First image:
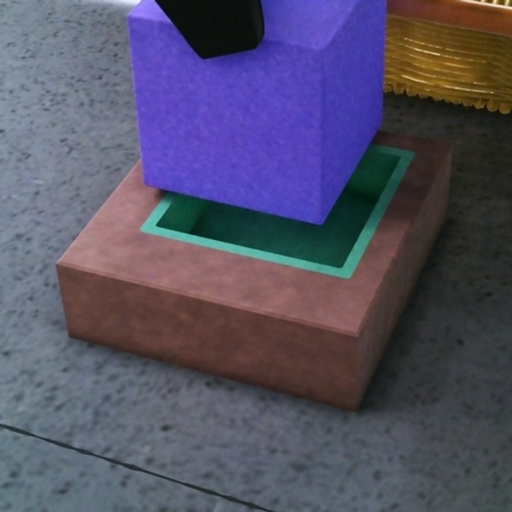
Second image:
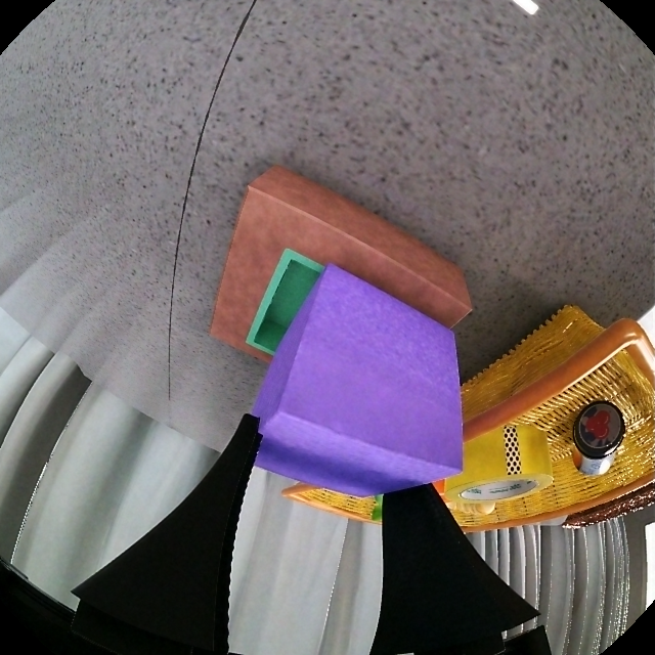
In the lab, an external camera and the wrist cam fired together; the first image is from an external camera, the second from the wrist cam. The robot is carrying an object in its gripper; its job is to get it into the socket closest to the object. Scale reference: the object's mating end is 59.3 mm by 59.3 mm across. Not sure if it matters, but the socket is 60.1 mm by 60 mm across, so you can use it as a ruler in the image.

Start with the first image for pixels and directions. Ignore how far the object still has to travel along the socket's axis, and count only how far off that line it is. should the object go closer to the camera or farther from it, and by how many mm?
closer to the camera, 14.9 mm
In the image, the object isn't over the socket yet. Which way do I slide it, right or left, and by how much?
Right, 4.5 mm
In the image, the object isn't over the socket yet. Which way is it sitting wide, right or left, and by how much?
Left, 4.5 mm
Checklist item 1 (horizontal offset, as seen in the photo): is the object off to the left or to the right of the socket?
Left
